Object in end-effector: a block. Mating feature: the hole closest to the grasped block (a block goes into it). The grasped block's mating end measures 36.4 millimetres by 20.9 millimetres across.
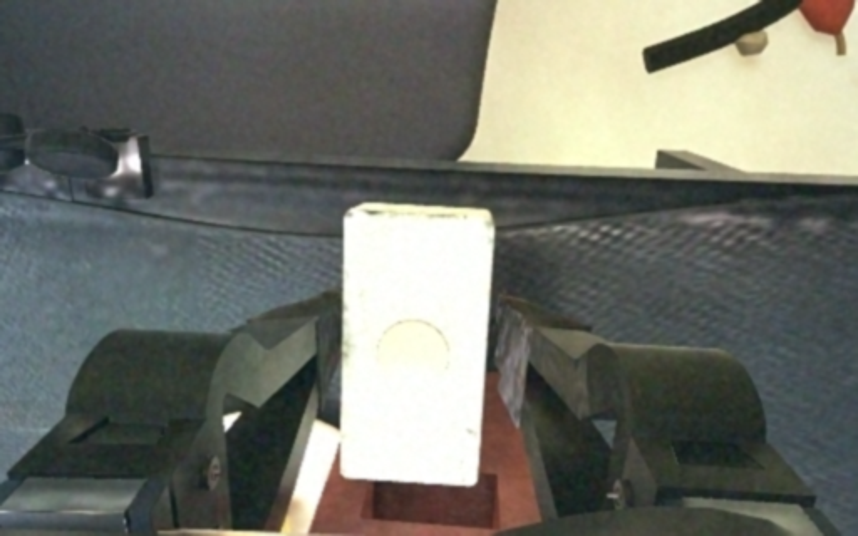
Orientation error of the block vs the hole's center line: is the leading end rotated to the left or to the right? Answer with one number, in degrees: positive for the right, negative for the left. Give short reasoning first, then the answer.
Leading end at (411, 462)
50 mm back along its center line: (416, 286)
If it were straight, that would be at (417, 295)
The difference has a component of 1.7 px to the left
At about 3.92 px/mm, that's 1.7 / 3.92 = 0.4 mm
Its tail end leans asin(0.4 / 50) = 0° that way
So: 0
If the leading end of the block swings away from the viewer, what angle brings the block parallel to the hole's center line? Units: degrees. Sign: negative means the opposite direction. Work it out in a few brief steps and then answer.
If it were straight, the block would be seen about 52° from end-on
It's seen about 60° from end-on
Its tail end leans 60 - 52 = 8° away from the viewer, so its leading end points toward the viewer
So: 8
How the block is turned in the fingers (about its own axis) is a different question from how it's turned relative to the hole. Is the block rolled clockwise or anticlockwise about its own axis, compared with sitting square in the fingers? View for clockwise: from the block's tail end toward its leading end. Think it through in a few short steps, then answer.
Across its leading end, its midline runs from (348, 458) to (476, 466)
Square in the fingers, that would run from (347, 460) to (476, 463)
So it's rolled about 4° clockwise
So: Clockwise
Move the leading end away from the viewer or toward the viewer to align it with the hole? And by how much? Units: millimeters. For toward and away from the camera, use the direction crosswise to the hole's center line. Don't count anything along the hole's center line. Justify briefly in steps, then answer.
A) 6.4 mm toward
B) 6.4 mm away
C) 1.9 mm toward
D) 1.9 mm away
Leading end at (411, 462), hole at (432, 495)
Gap along the axis ≈ 12.4 mm
Pushed straight in, it lands at (410, 498)
Its miss has a component of 4.6 px toward the viewer
Scale that way ≈ 2.46 px/mm
Offset = 4.6 / 2.46 = 1.9 mm
So: D
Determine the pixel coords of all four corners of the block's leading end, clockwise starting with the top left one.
(355, 440), (476, 448), (477, 487), (339, 478)
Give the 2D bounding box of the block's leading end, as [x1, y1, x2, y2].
[339, 440, 477, 487]
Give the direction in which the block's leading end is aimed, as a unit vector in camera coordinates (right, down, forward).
[-0.03, 0.98, 0.19]
